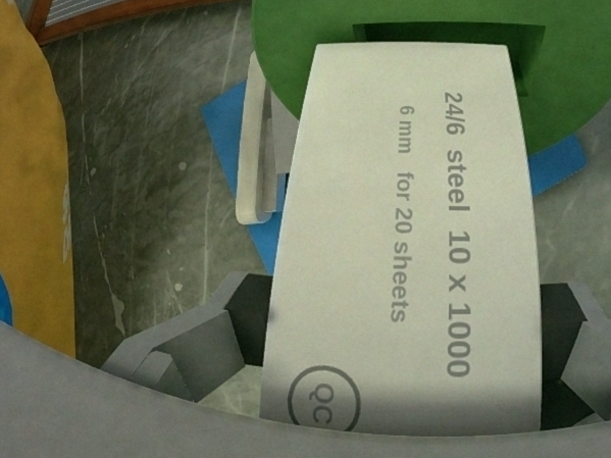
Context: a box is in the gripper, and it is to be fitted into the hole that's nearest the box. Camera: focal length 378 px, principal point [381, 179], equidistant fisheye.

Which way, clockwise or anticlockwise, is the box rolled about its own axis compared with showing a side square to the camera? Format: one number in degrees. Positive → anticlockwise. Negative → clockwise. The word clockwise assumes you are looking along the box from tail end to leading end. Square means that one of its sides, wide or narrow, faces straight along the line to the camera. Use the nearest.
1

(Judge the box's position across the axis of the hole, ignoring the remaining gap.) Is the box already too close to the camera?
No

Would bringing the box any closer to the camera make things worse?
No

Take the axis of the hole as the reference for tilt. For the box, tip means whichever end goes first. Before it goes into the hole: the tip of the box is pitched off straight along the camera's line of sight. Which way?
Toward the lens

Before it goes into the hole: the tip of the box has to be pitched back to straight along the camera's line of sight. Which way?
Away from the lens

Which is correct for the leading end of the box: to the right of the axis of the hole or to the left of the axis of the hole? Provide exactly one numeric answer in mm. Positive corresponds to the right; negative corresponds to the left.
-12.5

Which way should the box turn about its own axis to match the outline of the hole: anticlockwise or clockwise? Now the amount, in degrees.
anticlockwise, 2°
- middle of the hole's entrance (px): [449, 61]
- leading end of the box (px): [411, 74]
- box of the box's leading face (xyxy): [316, 43, 507, 104]
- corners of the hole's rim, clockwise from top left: [351, 24], [546, 25], [528, 96], [364, 96]
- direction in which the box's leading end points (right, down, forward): [0.06, -0.90, 0.44]
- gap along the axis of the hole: 2.3 mm
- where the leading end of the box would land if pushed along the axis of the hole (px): [412, 69]
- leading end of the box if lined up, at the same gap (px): [449, 65]
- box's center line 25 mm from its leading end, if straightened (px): [410, 131]
